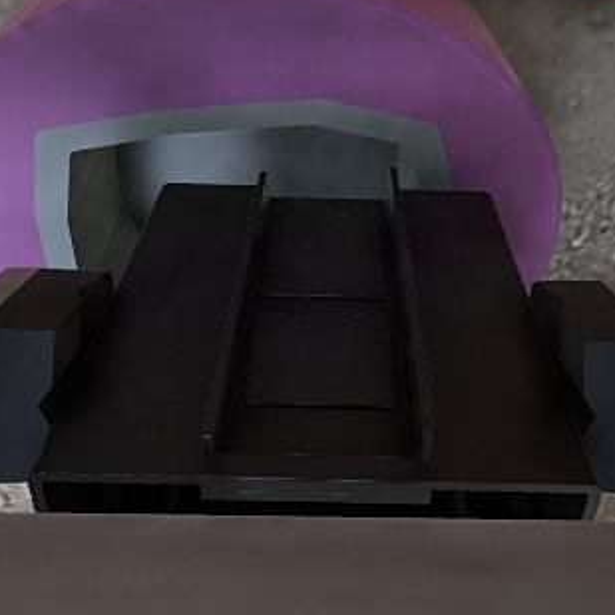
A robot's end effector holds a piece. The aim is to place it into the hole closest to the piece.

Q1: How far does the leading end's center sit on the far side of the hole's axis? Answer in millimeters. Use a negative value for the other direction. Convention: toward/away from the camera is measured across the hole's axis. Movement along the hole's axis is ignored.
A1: 5.0
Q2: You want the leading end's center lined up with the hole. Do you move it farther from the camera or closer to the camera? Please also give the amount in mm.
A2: closer, 5.0 mm
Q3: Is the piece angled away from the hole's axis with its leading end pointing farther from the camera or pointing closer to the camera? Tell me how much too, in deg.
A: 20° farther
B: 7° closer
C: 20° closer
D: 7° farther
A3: D
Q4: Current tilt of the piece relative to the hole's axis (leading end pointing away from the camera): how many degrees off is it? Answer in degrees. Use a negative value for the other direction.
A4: 7
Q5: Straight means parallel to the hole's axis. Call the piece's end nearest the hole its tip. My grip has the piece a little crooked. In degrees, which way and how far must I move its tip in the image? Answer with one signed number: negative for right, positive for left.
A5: 4°
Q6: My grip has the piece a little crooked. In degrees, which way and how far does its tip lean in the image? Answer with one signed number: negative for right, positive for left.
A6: -4°
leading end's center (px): [323, 309]
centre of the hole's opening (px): [250, 259]
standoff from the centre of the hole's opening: 8.3 mm
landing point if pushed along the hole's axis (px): [322, 272]
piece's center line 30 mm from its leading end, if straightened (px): [330, 497]
